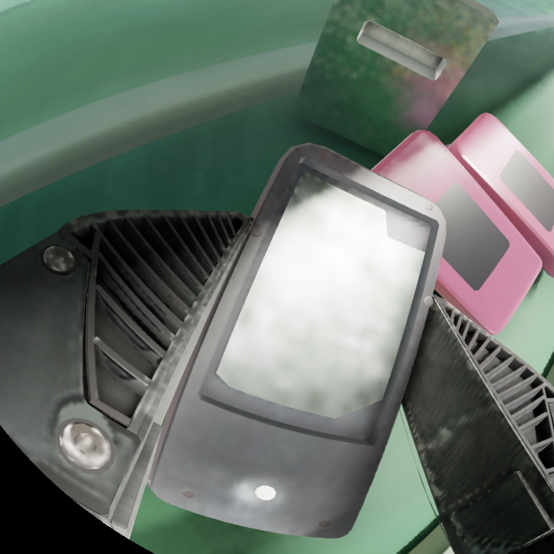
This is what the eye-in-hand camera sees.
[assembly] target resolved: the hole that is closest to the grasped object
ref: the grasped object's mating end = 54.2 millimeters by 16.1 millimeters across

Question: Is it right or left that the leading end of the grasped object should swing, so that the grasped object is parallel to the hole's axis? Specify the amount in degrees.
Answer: left, 3 deg

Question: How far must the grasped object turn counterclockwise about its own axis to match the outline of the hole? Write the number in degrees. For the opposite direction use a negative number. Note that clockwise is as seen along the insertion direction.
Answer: 5

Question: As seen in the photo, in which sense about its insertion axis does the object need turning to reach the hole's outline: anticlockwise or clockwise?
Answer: anticlockwise

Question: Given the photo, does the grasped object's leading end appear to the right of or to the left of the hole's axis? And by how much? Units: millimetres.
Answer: right, 3.0 mm

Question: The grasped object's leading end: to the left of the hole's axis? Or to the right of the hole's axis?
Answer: right

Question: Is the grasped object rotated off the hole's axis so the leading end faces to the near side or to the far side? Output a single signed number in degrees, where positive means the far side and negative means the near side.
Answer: -17

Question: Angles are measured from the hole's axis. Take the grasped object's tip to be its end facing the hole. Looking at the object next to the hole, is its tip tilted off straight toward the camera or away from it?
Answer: Its tip is tilted off toward the camera.

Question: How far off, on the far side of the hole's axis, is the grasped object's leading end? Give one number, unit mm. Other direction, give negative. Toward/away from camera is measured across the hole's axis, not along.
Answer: -3.1

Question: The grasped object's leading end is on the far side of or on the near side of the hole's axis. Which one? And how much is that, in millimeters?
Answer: near side, 3.1 mm
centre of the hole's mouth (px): x=401, y=50
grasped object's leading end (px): x=370, y=179
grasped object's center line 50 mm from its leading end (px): x=313, y=340
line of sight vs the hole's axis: 22 deg
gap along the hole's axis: 112.5 mm
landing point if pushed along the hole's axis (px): x=408, y=47
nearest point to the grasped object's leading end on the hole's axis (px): x=359, y=183
